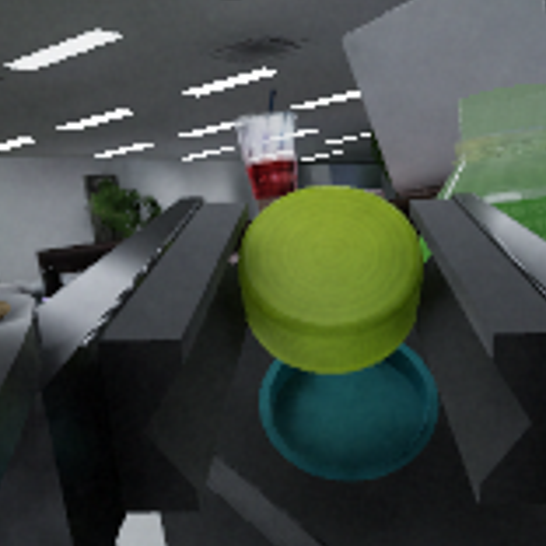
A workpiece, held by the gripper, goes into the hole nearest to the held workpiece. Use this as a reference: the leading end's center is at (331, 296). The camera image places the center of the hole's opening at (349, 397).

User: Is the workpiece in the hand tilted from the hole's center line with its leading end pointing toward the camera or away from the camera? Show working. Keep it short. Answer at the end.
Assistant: If it were straight, the workpiece would be seen about 41° from end-on
It's seen about 33° from end-on
Its tail end leans 41 - 33 = 8° toward the camera, so its leading end points away from the camera
Answer: away
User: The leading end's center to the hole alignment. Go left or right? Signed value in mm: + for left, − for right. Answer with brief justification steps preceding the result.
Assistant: Leading end at (331, 296), hole at (349, 397)
Gap along the axis ≈ 31.1 mm
Pushed straight in, it lands at (331, 391)
Its miss has a component of 17.6 px left
Scale that way ≈ 4.71 px/mm
Offset = 17.6 / 4.71 = 3.7 mm
Answer: -3.7
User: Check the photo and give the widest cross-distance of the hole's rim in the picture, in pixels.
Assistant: 160 px
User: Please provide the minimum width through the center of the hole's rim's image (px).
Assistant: 136 px
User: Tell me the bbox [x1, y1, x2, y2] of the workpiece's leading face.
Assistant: [244, 227, 418, 374]
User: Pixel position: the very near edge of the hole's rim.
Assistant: (348, 471)
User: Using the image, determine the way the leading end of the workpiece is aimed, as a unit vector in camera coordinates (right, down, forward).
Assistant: [0.00, 0.50, 0.87]
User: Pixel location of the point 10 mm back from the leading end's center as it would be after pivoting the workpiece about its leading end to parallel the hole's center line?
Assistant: (331, 256)
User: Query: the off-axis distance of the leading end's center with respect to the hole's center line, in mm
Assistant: 4.1 mm
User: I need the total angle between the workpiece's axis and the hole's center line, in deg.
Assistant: 8°
